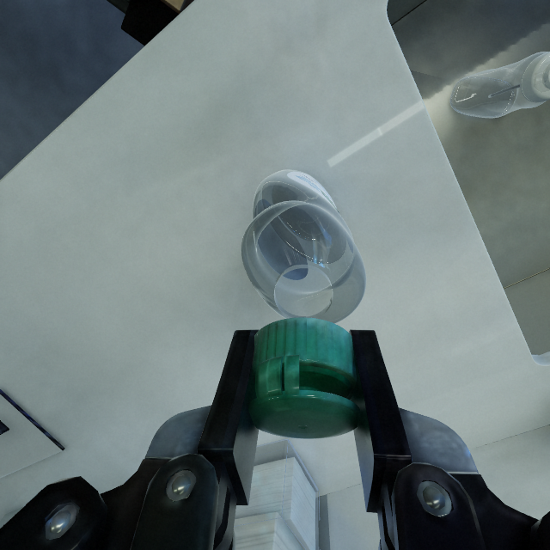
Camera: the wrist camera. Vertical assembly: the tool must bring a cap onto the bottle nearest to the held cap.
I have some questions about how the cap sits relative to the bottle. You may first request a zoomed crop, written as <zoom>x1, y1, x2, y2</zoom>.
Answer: <zoom>200, 180, 430, 410</zoom>
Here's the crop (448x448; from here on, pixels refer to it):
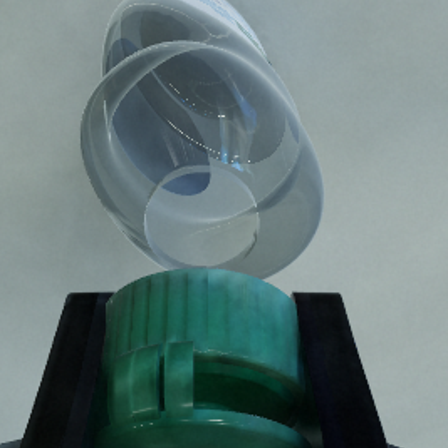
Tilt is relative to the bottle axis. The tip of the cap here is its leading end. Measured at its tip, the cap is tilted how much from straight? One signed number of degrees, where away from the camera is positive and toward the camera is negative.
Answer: -24°
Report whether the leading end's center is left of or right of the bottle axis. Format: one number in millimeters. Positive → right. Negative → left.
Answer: 0
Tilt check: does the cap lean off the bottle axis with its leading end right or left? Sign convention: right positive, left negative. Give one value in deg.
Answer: -1
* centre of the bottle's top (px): (201, 217)
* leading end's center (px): (200, 326)
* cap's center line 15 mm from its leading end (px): (200, 425)
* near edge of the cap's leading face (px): (202, 266)
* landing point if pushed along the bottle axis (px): (202, 217)
